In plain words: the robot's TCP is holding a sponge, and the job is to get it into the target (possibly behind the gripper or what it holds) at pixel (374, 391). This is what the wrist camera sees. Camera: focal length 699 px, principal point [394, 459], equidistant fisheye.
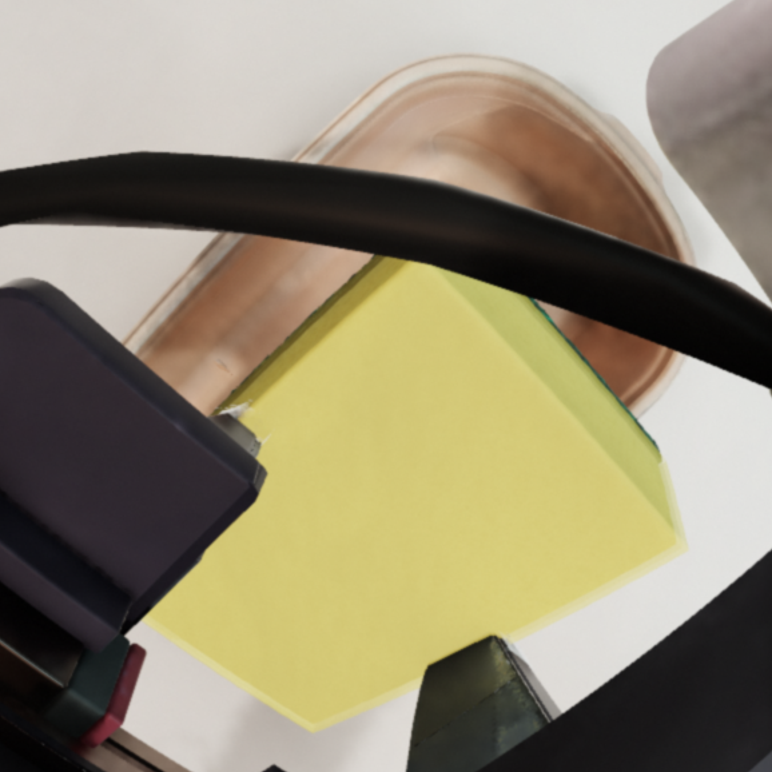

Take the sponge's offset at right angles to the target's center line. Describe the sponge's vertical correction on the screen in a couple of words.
Move it up
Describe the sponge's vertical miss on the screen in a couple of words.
Too far down
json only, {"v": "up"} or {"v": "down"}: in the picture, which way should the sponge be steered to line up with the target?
{"v": "up"}
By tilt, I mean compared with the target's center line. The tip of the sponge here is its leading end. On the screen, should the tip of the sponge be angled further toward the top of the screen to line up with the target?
No
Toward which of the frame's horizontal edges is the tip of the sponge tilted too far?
Toward the top edge
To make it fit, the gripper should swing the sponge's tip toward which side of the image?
Left
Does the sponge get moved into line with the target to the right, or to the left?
right
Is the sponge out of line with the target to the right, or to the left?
left
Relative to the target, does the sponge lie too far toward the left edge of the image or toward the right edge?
It lies too far toward the left edge.
